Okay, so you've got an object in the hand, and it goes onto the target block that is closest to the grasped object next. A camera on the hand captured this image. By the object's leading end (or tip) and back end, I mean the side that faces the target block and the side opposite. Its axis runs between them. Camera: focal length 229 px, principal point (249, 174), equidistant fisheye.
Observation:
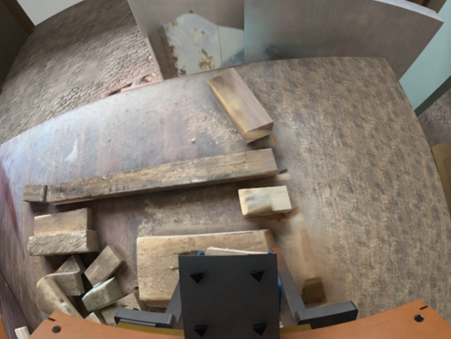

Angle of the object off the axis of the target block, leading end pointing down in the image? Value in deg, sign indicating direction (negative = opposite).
-1
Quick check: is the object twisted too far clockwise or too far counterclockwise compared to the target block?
clockwise
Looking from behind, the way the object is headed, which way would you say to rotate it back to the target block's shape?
Counterclockwise.
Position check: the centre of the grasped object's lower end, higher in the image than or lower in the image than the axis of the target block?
higher
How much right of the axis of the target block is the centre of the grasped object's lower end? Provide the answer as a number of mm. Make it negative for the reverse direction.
28.5
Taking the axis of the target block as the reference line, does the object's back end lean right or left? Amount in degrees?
0°
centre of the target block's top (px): (203, 269)
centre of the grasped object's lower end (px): (237, 266)
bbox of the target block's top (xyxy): [136, 231, 280, 302]
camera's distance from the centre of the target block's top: 19.5 cm
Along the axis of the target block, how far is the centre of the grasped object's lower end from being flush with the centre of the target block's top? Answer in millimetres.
Unclear when looking along the axis: about 1 to 22 mm. A look from the side would settle it.
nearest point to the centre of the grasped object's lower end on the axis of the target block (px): (199, 272)
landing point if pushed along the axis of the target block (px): (238, 264)
